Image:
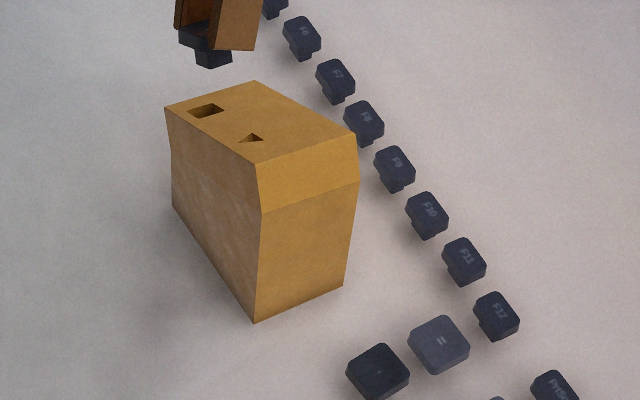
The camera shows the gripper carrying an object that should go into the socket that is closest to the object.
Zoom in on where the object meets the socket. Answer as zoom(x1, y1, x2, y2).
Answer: zoom(160, 0, 300, 140)
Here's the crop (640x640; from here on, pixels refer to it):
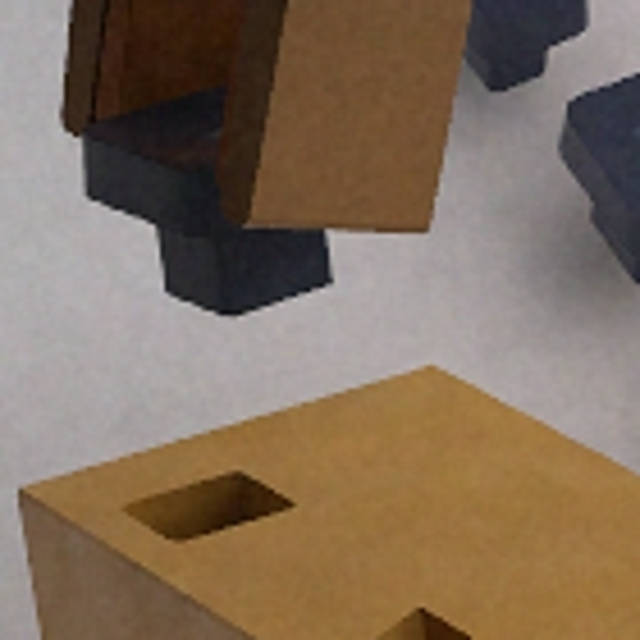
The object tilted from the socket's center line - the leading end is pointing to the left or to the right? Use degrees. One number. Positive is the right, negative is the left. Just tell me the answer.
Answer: 0
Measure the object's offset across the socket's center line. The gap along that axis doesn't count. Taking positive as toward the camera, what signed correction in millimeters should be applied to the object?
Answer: -6.1 mm
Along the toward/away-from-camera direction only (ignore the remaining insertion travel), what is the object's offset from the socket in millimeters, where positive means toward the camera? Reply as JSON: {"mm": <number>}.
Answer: {"mm": 6.1}
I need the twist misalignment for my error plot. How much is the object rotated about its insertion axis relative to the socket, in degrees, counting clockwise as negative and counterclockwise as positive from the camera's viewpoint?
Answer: 6°
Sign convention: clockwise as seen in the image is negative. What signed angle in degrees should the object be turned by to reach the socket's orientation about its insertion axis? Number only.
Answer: -6
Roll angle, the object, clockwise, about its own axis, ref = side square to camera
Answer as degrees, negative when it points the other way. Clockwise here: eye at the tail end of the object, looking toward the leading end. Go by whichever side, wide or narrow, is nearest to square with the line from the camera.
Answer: -30
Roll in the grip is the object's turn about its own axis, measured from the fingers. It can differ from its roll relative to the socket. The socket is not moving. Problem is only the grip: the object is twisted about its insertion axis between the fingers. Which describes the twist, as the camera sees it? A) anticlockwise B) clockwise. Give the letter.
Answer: A
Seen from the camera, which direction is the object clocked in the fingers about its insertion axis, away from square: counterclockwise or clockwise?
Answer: counterclockwise
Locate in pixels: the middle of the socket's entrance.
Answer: (207,506)
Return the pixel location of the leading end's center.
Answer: (249,287)
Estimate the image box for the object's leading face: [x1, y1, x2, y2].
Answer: [160, 255, 338, 319]
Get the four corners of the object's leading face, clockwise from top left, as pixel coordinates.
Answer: (160,291), (268,255), (338,282), (229,319)
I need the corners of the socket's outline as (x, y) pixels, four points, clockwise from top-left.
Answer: (115,507), (239,469), (300,506), (175,544)
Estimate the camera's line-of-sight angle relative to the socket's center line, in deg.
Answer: 69°
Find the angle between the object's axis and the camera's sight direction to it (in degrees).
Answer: 71°
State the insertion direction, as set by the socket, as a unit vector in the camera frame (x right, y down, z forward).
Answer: [0.11, 0.90, 0.42]
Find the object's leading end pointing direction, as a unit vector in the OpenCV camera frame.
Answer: [0.10, 0.90, 0.42]
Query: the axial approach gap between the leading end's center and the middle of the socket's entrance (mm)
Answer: 17.3 mm
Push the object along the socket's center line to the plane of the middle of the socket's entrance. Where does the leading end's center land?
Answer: (284,527)
